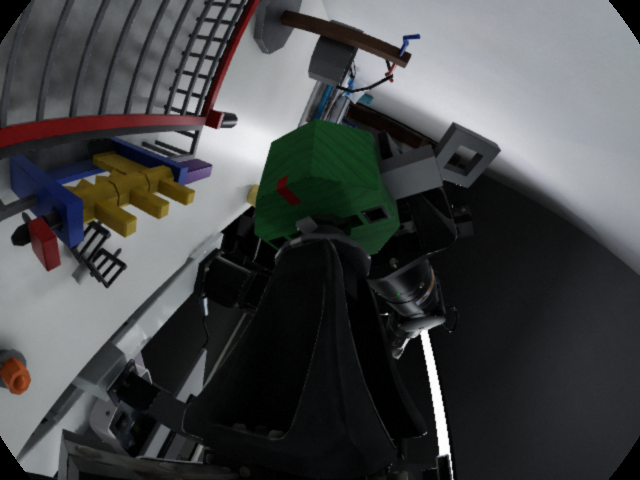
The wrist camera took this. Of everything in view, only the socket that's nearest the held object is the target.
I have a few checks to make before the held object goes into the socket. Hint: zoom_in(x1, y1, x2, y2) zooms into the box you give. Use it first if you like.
zoom_in(250, 170, 410, 330)
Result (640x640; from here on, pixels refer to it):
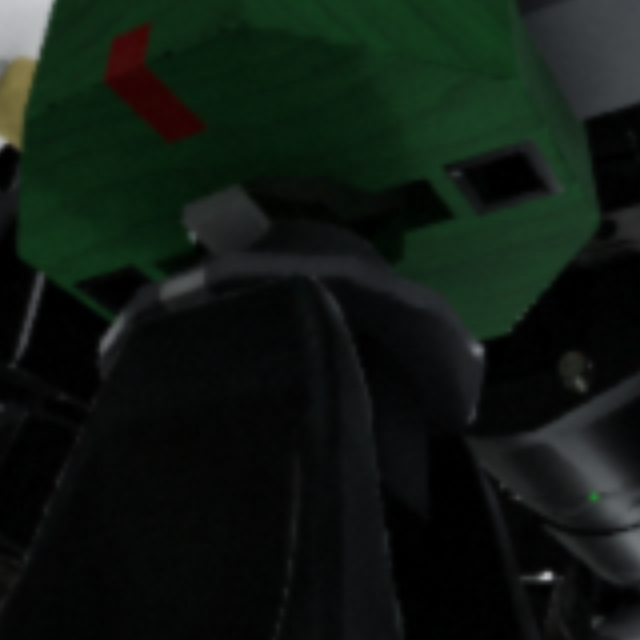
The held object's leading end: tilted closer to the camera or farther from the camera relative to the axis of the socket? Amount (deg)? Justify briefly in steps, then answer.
Leading end at [295, 280]
10 mm back along its center line: [292, 350]
If it were straight, that would be at [291, 357]
The difference has a component of 5.6 px closer to the camera
At about 4.2 px/mm, that's 5.6 / 4.2 = 1.3 mm
Its rear end leans asin(1.3 / 10) = 7° that way, so its leading end points farther from the camera
So: farther, 7 deg
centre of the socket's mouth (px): [299, 240]
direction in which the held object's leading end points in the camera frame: [0.04, -0.77, 0.63]
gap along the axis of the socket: 5.3 mm
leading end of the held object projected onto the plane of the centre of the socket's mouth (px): [297, 241]
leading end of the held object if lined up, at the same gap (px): [297, 278]
